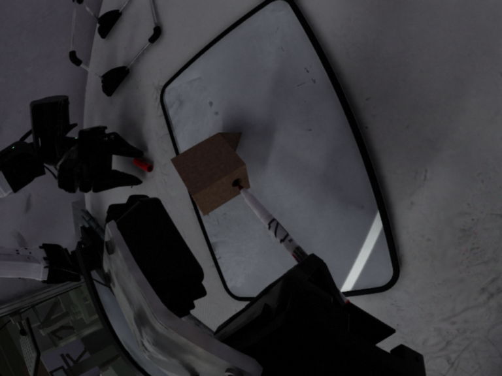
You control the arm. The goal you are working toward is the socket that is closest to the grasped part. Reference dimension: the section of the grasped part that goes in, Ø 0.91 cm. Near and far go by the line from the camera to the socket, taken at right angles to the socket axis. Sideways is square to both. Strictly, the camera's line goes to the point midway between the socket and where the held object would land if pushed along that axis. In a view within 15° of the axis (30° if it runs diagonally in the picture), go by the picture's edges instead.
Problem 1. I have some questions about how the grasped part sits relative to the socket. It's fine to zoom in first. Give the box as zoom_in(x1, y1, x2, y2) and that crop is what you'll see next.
zoom_in(190, 150, 290, 250)
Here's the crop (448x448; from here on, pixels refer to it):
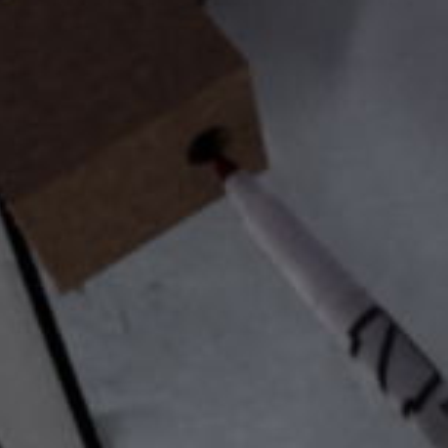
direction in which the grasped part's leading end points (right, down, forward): [-0.60, -0.67, 0.45]
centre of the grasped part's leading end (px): [214, 155]
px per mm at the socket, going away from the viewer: 3.0
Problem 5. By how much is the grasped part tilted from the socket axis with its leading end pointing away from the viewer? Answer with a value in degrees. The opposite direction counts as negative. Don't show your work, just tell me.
-3
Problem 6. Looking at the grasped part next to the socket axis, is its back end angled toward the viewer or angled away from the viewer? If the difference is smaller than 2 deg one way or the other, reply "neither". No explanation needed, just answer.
away
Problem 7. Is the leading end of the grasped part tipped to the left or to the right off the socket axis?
left
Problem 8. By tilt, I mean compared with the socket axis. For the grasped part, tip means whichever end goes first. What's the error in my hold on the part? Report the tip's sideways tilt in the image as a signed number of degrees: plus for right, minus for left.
-2°
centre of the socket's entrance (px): [209, 145]
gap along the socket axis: 2.2 mm
